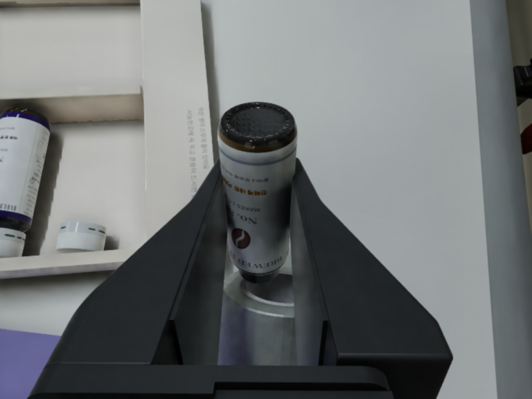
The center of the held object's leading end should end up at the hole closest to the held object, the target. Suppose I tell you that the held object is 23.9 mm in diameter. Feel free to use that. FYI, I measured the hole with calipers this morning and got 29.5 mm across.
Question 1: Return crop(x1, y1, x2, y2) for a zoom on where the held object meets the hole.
crop(110, 60, 420, 370)
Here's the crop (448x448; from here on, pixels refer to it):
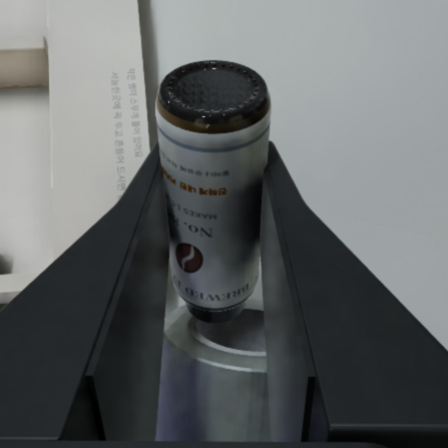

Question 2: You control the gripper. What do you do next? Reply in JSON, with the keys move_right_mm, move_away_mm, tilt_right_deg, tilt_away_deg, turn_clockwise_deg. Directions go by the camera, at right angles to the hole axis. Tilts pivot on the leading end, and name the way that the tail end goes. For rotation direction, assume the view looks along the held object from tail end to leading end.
{"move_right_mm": 10.3, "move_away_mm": -5.9, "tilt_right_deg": 2, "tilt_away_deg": 34, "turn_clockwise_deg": 0}

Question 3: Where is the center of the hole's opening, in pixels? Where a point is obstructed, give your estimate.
[249, 328]

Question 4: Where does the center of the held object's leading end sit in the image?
[215, 297]

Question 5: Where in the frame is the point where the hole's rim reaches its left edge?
[196, 323]

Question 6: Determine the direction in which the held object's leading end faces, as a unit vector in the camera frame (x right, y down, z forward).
[-0.01, 0.73, 0.69]

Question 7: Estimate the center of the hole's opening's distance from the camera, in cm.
15.8 cm

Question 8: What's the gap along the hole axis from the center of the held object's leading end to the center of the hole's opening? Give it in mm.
6.0 mm

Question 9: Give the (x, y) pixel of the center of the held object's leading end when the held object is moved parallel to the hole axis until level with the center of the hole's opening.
[214, 316]
